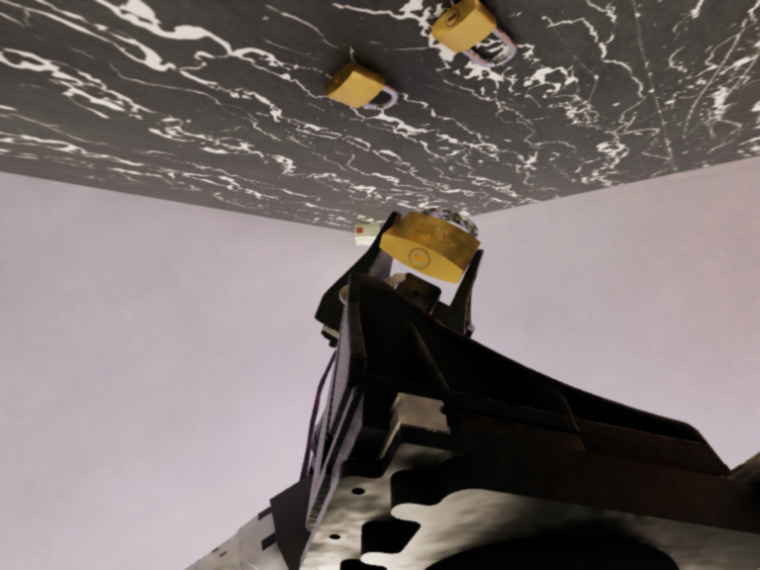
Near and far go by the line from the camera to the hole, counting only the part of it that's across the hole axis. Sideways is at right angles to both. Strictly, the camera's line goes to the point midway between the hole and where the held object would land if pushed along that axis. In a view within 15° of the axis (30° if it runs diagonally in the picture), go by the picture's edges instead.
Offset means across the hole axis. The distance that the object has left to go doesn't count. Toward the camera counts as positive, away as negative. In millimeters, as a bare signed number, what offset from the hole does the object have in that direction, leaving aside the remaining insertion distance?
1.6
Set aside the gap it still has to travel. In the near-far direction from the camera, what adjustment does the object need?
Move it farther from the camera.
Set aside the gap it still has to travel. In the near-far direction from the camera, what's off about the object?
It's too near the camera.
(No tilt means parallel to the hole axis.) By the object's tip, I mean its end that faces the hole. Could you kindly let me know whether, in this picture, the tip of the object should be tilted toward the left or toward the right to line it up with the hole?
The tip should be tilted toward the left.
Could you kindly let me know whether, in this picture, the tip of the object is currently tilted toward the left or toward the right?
The tip is tilted toward the right.
